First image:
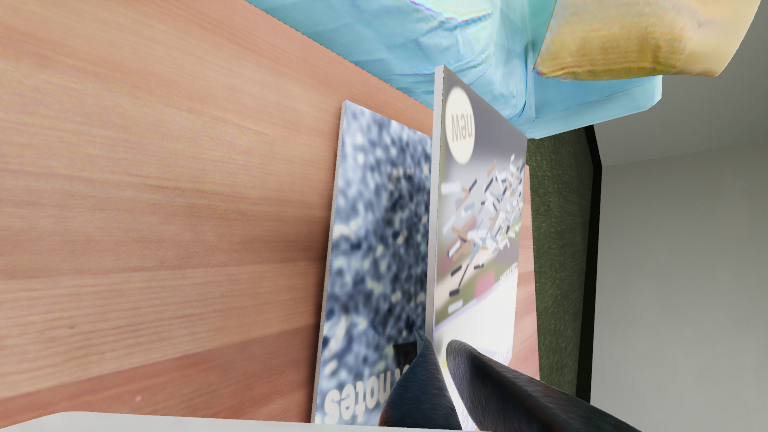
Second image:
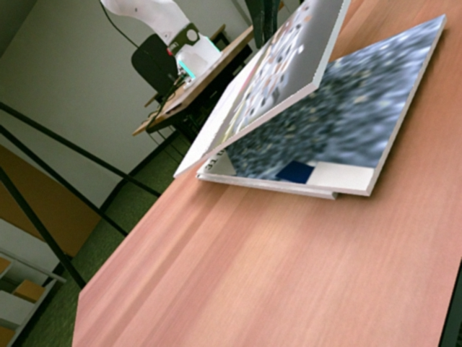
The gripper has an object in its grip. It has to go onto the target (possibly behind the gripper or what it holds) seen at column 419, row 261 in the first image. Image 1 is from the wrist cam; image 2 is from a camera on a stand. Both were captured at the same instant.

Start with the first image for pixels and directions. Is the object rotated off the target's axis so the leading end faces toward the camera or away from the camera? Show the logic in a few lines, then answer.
Leading end at [486, 272]
10 mm back along its center line: [498, 275]
If it were straight, that would be at [497, 274]
The difference has a component of 0.8 px away from the camera
At about 0.52 px/mm, that's 0.8 / 0.52 = 1.5 mm
Its rear end leans asin(1.5 / 10) = 9° that way, so its leading end points toward the camera
Final answer: Toward
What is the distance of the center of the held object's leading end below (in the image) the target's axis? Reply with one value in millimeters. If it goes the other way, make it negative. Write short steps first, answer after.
Leading end at [486, 272], target at [419, 261]
Gap along the axis ≈ 57.3 mm
Pushed straight on, it lands at [431, 266]
Its miss has a component of 3.4 px down in the image
Scale that way ≈ 1.0 px/mm
Offset = 3.4 / 1.0 = 3.4 mm
Final answer: 3.4
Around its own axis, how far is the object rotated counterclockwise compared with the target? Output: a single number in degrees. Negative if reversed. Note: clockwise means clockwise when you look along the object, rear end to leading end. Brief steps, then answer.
Across its leading end, its midline runs from [477, 410] to [495, 115]
Matched to the target, that would run from [468, 425] to [503, 124]
So it's rolled about 10° counterclockwise
Final answer: 10
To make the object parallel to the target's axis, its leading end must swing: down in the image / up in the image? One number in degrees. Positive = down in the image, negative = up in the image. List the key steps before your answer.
Leading end at [486, 272]
10 mm back along its center line: [498, 275]
If it were straight, that would be at [497, 274]
The difference has a component of 1.4 px down in the image
At about 1.23 px/mm, that's 1.4 / 1.23 = 1.1 mm
Its rear end leans asin(1.1 / 10) = 6° that way, so its leading end points up in the image
Final answer: 6
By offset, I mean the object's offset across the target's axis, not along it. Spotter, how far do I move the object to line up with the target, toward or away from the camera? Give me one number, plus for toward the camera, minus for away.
+19.7 mm
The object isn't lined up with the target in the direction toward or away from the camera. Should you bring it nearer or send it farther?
Nearer
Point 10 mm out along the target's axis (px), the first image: [428, 262]
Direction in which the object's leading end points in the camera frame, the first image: [-0.75, -0.08, 0.65]
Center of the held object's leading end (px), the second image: [248, 88]
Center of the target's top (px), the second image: [287, 113]
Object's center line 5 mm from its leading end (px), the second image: [245, 85]
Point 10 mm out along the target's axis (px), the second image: [283, 107]
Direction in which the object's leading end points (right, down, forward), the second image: [0.78, 0.53, 0.32]
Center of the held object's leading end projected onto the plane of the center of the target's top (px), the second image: [276, 124]
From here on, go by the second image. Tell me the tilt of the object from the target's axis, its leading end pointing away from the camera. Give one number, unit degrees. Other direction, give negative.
-1
